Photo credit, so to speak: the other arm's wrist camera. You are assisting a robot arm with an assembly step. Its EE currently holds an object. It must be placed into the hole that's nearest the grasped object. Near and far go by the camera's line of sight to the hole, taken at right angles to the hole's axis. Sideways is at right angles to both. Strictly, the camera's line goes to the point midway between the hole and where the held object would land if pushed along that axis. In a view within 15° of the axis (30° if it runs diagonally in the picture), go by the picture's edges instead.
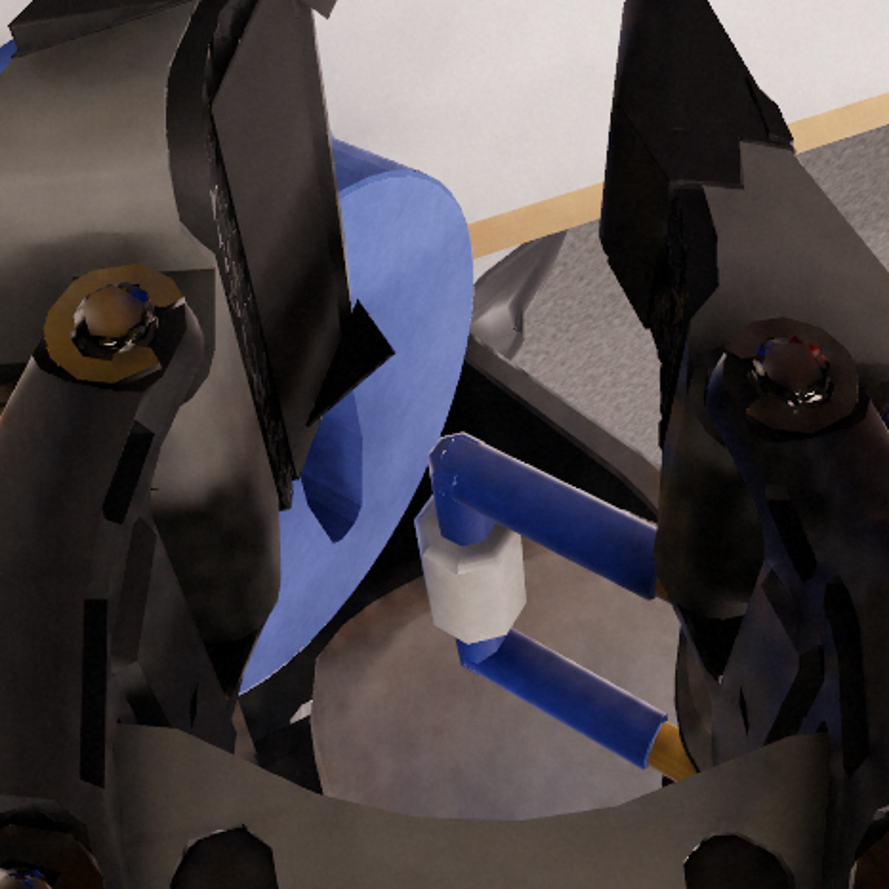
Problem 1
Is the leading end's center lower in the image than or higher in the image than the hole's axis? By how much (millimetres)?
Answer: 8.3 mm lower
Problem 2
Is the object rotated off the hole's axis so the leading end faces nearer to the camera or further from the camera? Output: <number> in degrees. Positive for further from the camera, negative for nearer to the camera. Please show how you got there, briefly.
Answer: If it were straight, the object would be seen about 70° from end-on
It's seen about 69° from end-on
Its rear end leans 70 - 69 = 1° nearer to the camera, so its leading end points further from the camera
Final answer: 1
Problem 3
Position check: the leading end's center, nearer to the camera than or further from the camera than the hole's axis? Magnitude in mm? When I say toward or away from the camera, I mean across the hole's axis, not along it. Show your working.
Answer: Leading end at [431, 540], hole at [328, 436]
Gap along the axis ≈ 35.7 mm
Pushed straight in, it lands at [284, 460]
Its miss has a component of 27.8 px nearer to the camera
Scale that way ≈ 2.16 px/mm
Offset = 27.8 / 2.16 = 12.9 mm
Final answer: 12.9 mm nearer
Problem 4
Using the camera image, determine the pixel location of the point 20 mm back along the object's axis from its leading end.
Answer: [522, 589]
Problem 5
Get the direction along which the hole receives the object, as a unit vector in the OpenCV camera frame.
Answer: [-0.83, -0.30, 0.47]
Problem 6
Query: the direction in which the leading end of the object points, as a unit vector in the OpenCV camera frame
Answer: [-0.83, -0.29, 0.47]
